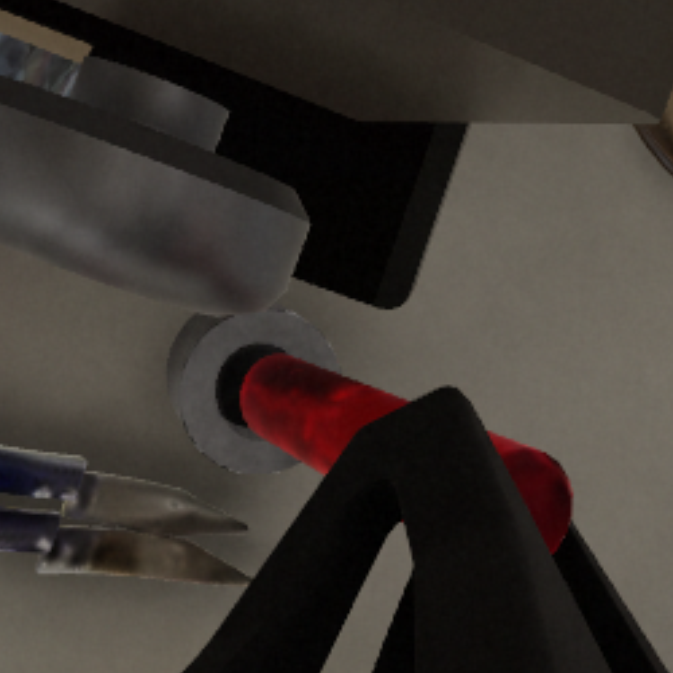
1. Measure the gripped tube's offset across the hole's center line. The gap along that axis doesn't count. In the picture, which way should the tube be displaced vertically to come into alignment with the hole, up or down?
Down
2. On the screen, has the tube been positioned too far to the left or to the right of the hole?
It has been positioned too far to the left.
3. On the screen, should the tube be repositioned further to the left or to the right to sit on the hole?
It should be repositioned further to the right.
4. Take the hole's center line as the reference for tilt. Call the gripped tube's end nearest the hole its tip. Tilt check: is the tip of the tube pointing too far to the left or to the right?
left
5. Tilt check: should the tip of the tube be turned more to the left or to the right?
right
